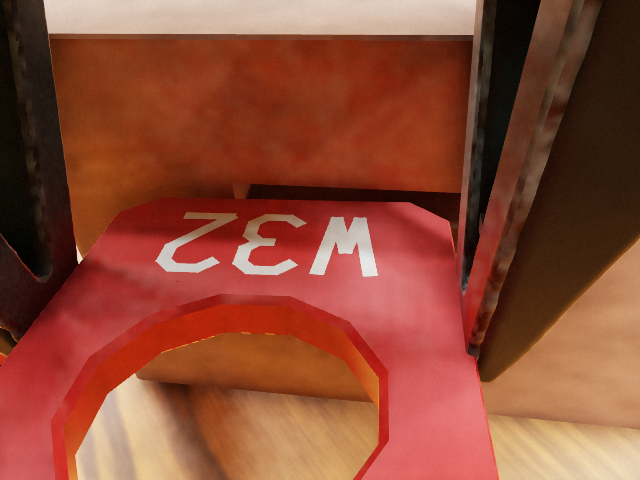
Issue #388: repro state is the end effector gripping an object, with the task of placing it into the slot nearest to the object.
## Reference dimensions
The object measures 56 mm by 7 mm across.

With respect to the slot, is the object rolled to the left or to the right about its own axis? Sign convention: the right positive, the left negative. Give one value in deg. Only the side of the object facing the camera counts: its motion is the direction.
0.7

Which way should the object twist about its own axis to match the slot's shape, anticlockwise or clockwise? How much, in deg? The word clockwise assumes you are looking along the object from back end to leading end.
anticlockwise, 0.7°

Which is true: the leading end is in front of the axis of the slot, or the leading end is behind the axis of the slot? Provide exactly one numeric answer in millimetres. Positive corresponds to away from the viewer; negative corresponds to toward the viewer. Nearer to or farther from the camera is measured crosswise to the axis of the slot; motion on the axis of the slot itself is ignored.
3.7

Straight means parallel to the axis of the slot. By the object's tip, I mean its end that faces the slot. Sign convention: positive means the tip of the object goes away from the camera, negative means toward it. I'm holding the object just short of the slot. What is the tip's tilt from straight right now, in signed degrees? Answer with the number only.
9.8

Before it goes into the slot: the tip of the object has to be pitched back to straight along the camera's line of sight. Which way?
Toward the lens

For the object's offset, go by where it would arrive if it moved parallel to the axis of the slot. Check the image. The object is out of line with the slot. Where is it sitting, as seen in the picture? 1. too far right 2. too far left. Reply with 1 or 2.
2

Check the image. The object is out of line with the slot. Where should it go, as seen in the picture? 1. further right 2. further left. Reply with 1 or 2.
1

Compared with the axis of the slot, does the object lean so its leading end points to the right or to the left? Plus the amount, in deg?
left, 2.0°

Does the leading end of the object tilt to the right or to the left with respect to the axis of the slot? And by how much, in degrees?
left, 2.0°

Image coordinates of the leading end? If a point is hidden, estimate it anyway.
[285, 216]

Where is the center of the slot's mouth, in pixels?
[389, 207]

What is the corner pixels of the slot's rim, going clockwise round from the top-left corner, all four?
[232, 183], [561, 197], [551, 233], [238, 216]

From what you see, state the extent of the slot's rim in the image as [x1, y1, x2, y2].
[232, 183, 561, 233]

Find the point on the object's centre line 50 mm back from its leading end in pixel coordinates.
[218, 454]

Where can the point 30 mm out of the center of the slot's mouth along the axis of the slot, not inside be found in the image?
[376, 340]

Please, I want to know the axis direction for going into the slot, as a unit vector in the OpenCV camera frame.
[0.15, -0.66, 0.73]

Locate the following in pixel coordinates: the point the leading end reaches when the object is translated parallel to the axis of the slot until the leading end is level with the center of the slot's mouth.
[289, 203]

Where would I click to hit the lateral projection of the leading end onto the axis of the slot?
[387, 220]
